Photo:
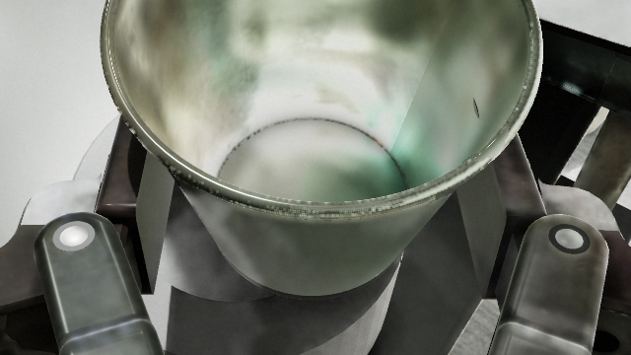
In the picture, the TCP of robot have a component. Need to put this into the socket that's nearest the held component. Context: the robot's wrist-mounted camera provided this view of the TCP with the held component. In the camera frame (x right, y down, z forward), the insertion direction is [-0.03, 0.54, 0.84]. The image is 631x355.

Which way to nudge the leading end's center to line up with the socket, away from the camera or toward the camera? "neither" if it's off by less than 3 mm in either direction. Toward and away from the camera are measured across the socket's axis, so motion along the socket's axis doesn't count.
Away

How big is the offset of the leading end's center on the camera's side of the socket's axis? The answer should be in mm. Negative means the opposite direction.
7.4

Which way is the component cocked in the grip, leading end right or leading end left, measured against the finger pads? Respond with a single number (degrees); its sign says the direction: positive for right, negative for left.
0

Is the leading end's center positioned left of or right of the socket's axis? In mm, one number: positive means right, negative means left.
17.0

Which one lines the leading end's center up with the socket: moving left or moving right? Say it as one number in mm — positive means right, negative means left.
-17.0

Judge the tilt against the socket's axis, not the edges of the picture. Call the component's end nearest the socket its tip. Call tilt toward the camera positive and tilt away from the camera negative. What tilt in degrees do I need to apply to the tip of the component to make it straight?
+2°
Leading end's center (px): (310, 206)
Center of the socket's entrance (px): (239, 198)
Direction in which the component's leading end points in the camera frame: [-0.03, 0.50, 0.86]

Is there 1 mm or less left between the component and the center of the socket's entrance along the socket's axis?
No
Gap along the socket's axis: 7.0 mm
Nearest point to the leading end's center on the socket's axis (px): (237, 182)
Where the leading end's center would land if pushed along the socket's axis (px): (310, 221)
